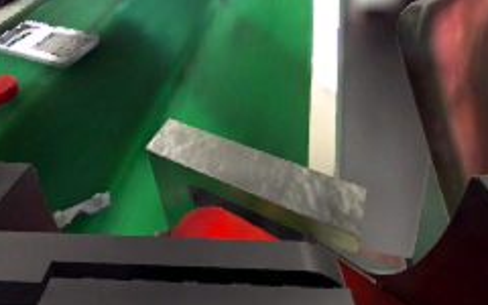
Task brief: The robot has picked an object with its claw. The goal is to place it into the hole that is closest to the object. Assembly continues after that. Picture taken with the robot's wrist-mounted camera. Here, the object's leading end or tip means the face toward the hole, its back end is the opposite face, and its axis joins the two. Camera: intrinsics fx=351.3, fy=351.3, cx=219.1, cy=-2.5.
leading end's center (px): (254, 232)
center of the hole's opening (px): (244, 218)
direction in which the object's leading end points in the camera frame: [0.47, -0.44, 0.77]
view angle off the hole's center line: 64 degrees
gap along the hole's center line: 8.6 mm
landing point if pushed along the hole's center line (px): (262, 212)
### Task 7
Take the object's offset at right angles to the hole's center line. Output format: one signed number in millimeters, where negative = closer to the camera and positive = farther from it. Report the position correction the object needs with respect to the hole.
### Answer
12.4
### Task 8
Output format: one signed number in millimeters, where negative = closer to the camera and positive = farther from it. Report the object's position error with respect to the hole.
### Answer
-12.4
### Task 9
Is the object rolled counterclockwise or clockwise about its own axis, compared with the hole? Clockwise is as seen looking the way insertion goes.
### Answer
clockwise
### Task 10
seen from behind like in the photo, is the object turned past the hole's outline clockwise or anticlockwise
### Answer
clockwise
